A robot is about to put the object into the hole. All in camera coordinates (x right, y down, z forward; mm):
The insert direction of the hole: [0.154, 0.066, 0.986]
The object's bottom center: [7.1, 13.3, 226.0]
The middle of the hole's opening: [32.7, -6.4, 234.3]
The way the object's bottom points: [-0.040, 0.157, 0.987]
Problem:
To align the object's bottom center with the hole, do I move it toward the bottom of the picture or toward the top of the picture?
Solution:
up

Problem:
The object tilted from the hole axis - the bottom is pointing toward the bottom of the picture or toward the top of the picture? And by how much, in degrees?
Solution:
down, 5°

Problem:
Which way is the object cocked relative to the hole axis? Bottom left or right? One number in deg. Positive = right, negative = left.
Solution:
-11

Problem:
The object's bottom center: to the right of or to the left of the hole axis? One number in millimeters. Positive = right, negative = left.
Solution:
-24
